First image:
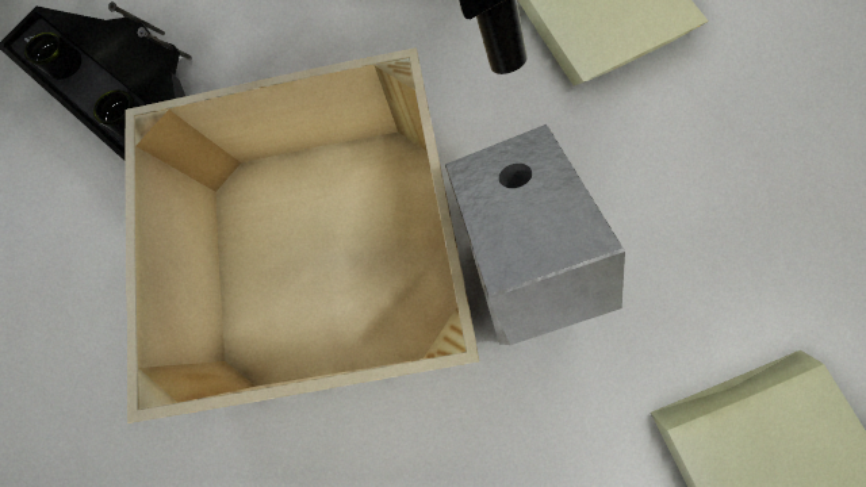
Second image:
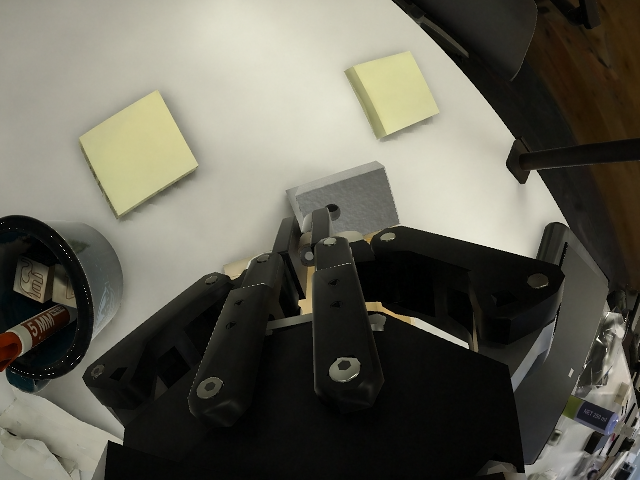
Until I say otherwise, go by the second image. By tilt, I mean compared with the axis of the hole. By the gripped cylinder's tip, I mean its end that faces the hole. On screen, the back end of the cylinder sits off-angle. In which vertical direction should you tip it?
Up

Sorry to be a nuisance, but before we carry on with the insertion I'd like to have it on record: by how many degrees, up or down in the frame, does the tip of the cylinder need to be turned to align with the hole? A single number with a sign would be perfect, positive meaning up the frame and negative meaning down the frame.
-2°

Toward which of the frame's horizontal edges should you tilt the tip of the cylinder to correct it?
Toward the bottom edge

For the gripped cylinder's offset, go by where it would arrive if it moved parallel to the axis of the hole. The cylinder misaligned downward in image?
No

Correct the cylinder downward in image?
Yes

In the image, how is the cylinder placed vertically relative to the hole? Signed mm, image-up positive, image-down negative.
+4.0 mm

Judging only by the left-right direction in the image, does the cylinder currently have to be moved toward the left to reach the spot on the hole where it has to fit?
No
